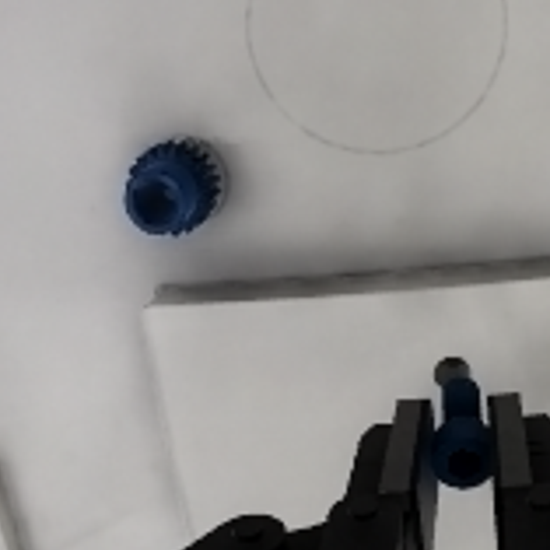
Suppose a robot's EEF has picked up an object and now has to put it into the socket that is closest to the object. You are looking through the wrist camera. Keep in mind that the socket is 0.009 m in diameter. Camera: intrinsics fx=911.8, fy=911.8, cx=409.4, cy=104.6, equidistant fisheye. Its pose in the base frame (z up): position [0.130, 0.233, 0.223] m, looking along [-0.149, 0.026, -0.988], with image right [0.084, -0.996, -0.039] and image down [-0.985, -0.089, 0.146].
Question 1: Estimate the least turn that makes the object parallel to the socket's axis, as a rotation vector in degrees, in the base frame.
[-1, 4, 0]
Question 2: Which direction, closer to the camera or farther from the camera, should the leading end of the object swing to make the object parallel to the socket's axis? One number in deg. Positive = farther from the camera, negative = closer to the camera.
4
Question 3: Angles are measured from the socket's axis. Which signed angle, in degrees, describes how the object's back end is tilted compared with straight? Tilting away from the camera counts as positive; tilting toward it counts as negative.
+4°
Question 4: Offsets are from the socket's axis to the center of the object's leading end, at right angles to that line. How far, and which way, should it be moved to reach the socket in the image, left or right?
1.9 mm left
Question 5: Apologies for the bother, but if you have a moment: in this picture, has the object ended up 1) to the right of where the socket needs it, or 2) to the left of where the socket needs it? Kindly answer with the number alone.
1
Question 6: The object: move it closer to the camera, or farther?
Farther
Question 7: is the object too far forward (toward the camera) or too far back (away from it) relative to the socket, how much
too far forward, 4.1 mm
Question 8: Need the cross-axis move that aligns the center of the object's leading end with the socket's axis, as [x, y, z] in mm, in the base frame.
[-4.3, 1.4, 0.0]
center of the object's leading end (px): (460, 391)
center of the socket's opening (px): (452, 374)
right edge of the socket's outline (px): (471, 373)
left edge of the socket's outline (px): (433, 374)
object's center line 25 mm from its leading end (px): (463, 454)
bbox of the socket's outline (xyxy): [434, 357, 471, 390]
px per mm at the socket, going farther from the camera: 3.7
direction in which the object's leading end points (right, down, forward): [0.03, -0.22, 0.97]
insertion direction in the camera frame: [0.04, -0.15, 0.99]
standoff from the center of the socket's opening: 17.8 mm
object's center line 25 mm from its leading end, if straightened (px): (462, 446)
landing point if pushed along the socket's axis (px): (459, 358)
